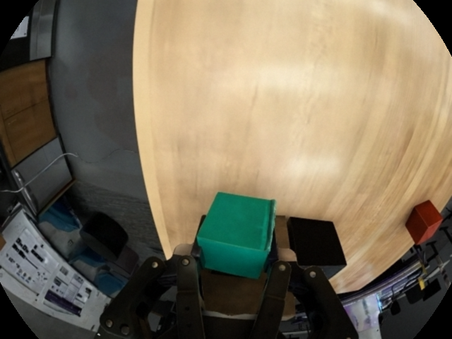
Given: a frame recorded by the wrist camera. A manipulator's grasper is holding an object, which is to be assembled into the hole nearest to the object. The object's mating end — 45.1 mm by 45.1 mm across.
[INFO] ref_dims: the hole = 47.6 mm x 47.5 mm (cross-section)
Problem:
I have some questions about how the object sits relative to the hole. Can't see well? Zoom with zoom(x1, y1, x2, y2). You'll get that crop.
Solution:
zoom(160, 189, 310, 339)
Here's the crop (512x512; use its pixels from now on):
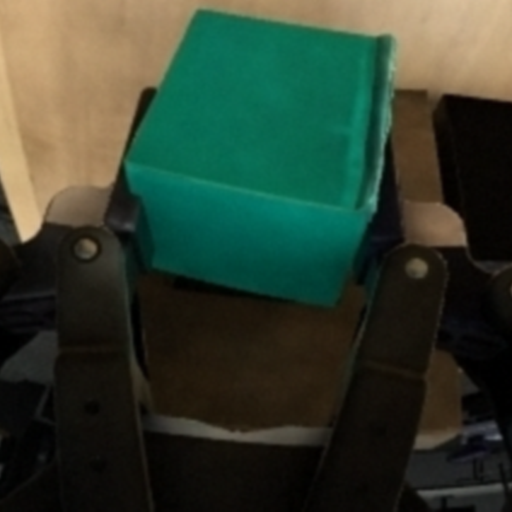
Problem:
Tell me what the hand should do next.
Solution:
Twist the object 8 degrees counterclockwise, as seen from its back end. Shift the object 8.2 mm farther from the camera. Then guide it straight in.
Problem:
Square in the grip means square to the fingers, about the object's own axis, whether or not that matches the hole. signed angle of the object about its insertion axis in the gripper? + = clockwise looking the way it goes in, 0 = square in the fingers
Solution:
+10°
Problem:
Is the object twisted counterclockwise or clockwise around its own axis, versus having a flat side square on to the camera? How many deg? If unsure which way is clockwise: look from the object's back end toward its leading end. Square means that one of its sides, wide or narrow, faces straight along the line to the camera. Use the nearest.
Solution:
clockwise, 8 degrees
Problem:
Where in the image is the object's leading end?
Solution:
(263, 211)
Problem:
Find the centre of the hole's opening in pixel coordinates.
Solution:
(261, 223)
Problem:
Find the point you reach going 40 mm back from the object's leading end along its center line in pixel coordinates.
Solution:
(272, 110)
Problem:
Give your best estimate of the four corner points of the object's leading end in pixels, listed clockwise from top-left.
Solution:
(202, 126), (363, 156), (339, 309), (147, 266)
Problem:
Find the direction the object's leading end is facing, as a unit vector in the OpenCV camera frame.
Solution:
[0.00, 0.84, 0.54]
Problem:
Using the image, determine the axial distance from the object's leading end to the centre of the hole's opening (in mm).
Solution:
20.9 mm
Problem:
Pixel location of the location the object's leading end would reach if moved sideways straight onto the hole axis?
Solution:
(265, 184)
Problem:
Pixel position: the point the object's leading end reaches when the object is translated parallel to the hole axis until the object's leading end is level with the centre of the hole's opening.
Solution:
(259, 248)
